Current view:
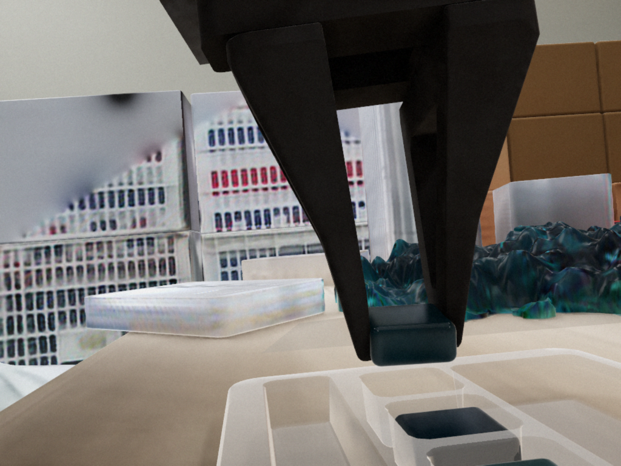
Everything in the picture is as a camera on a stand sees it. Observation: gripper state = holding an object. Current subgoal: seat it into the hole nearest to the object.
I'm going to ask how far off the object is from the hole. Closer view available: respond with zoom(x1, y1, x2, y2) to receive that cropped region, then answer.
zoom(310, 240, 530, 460)
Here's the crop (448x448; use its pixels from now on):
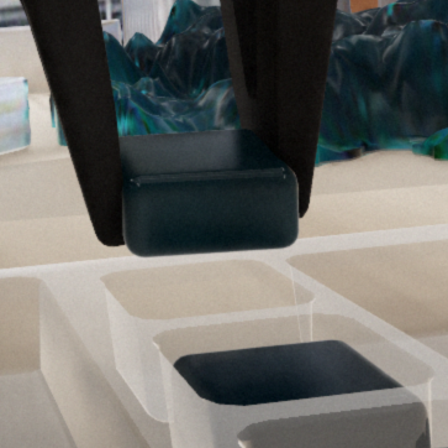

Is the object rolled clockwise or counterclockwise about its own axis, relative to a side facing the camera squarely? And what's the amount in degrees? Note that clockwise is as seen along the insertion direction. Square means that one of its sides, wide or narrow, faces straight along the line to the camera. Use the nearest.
Counterclockwise, 11 degrees

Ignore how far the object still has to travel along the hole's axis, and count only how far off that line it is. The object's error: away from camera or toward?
Toward the camera.

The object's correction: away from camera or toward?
Away from the camera.

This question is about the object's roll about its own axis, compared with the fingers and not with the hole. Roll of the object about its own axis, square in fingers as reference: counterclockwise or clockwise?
Counterclockwise

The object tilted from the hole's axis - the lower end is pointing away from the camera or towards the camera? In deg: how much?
Away, 8 degrees

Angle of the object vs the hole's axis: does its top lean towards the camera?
Yes

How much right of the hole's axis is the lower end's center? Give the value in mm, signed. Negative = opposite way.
0.1

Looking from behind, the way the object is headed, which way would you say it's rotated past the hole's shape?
Clockwise.

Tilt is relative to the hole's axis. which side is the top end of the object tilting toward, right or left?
right

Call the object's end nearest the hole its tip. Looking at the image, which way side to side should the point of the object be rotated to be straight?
Right
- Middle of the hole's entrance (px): [201, 286]
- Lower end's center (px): [198, 227]
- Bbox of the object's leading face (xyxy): [107, 196, 303, 264]
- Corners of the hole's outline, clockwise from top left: [97, 274], [254, 257], [323, 301], [138, 321]
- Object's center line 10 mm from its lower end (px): [195, 150]
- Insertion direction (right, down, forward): [0.07, 1.00, -0.02]
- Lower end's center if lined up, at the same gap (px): [196, 224]
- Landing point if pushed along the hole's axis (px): [203, 291]
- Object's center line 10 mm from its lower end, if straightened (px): [191, 147]
